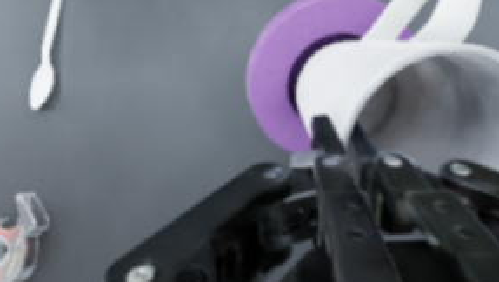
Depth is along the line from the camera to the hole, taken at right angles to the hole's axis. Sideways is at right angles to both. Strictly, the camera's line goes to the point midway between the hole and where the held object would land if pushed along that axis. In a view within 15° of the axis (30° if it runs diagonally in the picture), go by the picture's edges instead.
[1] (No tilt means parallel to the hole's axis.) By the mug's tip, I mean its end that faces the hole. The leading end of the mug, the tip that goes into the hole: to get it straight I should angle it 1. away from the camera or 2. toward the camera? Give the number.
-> 2
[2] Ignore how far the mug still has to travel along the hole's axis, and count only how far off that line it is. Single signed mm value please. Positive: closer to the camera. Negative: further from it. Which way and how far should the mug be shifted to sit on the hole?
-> 3.3
